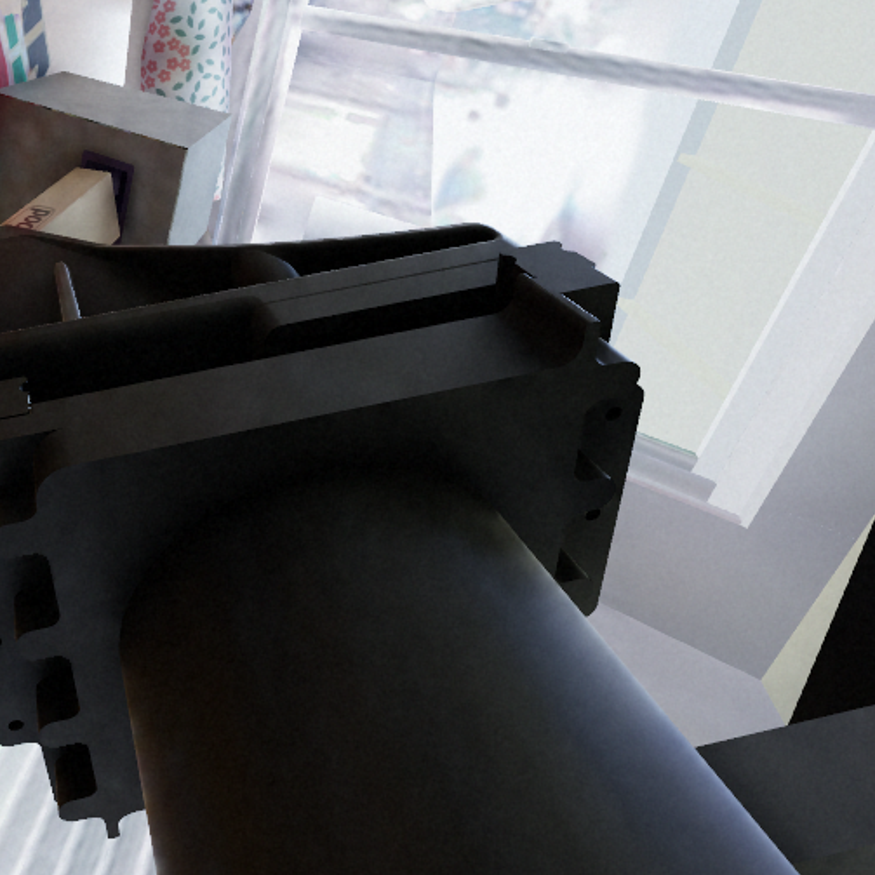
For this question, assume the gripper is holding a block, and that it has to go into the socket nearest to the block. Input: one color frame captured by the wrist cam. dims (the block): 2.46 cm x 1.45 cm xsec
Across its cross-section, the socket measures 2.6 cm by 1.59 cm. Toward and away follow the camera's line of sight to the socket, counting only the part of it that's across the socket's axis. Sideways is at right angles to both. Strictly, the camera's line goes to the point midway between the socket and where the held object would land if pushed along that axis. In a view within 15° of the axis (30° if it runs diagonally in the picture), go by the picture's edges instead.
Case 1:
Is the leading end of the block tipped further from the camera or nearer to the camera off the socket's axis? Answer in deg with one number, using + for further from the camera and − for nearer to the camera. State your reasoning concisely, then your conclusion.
Leading end at (98, 201)
20 mm back along its center line: (65, 230)
If it were straight, that would be at (71, 221)
The difference has a component of 10.8 px further from the camera
At about 2.56 px/mm, that's 10.8 / 2.56 = 4.2 mm
Its tail end leans asin(4.2 / 20) = 12° that way, so its leading end points nearer to the camera
Answer: -12

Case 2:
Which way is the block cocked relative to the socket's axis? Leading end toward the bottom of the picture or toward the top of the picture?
Up

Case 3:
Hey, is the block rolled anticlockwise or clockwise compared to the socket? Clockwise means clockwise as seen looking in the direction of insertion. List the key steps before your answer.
Across its leading end, its midline runs from (93, 168) to (103, 232)
Matched to the socket, that would run from (100, 170) to (96, 230)
So it's rolled about 13° anticlockwise
Answer: Anticlockwise
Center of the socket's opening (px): (101, 199)
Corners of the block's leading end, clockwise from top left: (76, 166), (111, 171), (121, 236), (86, 228)
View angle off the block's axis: 45 degrees
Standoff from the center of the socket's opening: 5.3 mm
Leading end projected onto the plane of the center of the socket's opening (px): (105, 196)
